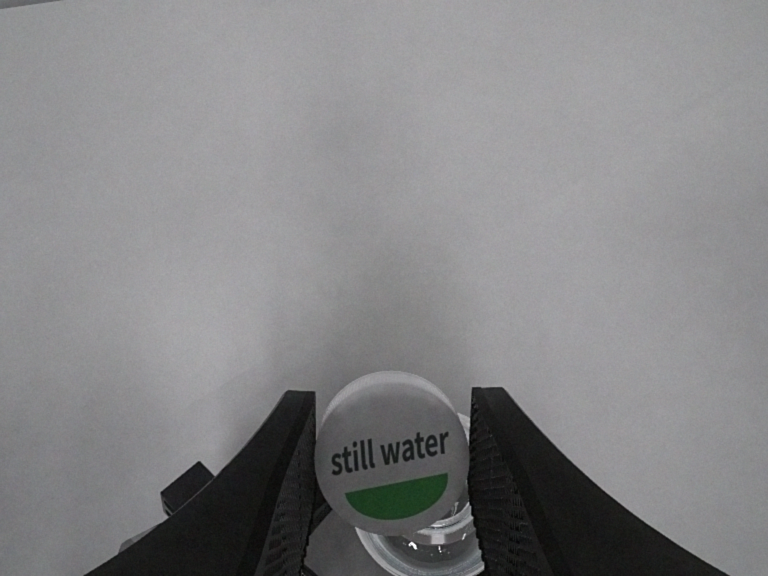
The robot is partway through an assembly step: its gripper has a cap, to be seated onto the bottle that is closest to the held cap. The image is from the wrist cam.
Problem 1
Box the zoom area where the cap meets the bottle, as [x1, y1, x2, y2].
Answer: [260, 246, 590, 576]
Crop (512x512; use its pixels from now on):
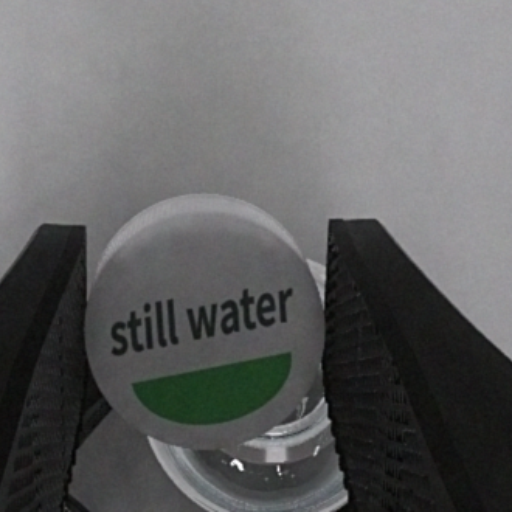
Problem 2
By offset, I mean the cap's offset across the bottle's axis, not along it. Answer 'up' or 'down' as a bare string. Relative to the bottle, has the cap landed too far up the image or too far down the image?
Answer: up
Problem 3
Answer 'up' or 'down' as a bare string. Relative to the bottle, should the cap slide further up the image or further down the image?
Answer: down
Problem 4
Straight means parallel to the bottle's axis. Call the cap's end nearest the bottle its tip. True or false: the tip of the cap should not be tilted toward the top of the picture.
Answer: True
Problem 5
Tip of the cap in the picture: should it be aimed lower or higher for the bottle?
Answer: lower
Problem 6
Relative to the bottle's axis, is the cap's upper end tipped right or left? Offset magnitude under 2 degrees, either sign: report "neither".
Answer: Right
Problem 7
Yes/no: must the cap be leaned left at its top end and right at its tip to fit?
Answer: yes
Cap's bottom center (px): (202, 304)
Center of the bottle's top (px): (267, 349)
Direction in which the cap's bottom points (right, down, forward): [-0.02, -0.04, 1.00]
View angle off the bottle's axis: 5.7 degrees
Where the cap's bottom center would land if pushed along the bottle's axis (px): (209, 319)
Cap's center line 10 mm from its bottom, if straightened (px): (197, 293)
